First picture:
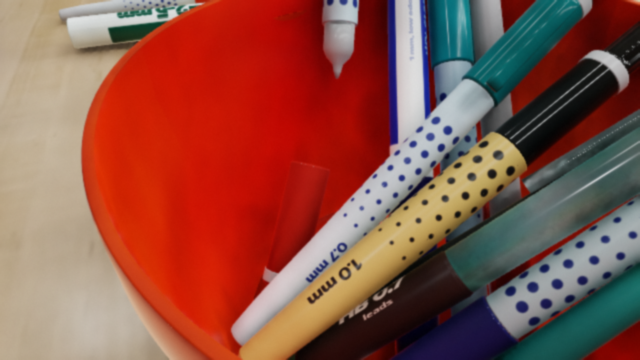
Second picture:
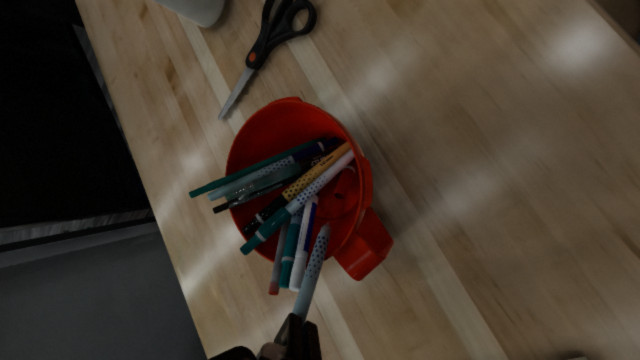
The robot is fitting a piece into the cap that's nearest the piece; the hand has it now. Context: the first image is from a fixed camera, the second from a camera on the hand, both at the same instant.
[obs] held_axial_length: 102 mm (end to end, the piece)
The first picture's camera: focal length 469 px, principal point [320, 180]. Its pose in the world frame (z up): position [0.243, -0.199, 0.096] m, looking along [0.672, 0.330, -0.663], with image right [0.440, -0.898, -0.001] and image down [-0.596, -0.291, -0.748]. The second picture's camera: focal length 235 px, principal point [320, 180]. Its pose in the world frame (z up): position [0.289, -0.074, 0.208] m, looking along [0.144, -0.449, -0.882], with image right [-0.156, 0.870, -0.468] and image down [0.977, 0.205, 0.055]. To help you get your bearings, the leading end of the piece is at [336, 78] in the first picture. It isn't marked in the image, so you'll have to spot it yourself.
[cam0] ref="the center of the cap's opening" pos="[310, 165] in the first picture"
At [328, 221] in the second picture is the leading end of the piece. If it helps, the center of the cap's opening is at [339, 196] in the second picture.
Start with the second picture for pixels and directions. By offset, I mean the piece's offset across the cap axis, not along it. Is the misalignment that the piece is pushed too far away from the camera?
Yes

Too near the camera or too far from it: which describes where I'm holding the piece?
Too far from it.

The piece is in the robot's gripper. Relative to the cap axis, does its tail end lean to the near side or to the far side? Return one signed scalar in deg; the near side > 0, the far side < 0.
12

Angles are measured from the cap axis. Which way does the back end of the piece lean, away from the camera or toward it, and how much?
Toward the camera, 12 degrees.

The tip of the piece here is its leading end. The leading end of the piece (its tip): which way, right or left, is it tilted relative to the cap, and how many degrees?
Left, 4°

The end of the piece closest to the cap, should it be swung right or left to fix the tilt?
It should be swung right.
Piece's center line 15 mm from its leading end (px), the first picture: [339, 24]
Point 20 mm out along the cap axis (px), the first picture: [326, 96]
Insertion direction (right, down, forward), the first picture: [-0.23, 0.97, -0.03]
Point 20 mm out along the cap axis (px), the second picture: [331, 214]
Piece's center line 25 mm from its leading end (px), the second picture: [320, 246]
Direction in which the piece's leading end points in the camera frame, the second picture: [0.27, -0.64, 0.72]
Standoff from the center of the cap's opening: 0.0261 m
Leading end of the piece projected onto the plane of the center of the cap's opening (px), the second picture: [338, 197]
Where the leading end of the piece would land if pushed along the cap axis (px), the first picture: [316, 167]
